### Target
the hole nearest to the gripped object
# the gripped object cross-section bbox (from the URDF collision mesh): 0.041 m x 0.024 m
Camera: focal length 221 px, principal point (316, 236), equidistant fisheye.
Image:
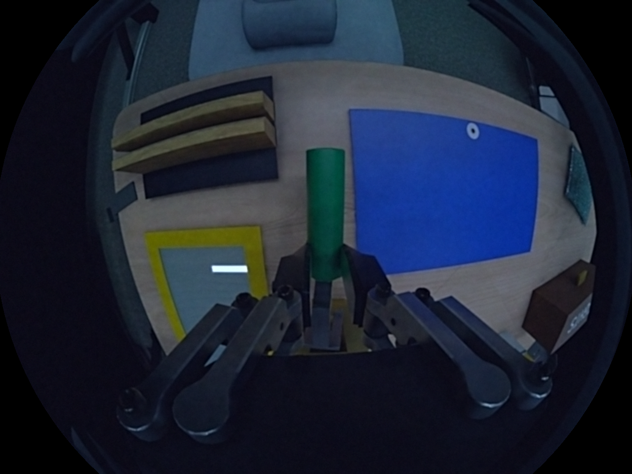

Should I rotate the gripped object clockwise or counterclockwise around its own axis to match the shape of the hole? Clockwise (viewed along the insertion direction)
counterclockwise

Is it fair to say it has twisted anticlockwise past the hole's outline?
No

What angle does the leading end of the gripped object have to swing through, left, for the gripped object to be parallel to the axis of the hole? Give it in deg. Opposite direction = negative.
0

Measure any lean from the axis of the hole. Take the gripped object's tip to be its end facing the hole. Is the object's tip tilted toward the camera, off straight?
No.

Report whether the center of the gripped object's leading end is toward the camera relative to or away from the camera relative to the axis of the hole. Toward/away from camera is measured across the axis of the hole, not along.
toward

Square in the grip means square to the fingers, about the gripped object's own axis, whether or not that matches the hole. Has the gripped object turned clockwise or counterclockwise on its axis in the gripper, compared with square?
clockwise

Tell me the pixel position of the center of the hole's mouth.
(326, 332)

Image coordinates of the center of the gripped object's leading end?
(324, 328)

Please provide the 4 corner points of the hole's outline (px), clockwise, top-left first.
(309, 315), (340, 315), (347, 351), (309, 352)

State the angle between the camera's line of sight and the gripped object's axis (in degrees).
48 degrees

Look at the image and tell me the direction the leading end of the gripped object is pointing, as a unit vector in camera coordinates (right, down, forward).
[0.00, 0.95, 0.31]

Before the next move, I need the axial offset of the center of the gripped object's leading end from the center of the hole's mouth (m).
0.0069 m

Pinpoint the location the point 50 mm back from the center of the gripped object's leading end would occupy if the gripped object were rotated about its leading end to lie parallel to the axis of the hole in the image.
(325, 262)

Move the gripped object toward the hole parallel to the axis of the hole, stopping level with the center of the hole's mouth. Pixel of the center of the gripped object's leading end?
(324, 335)

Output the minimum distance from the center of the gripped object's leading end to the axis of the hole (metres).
0.0040 m
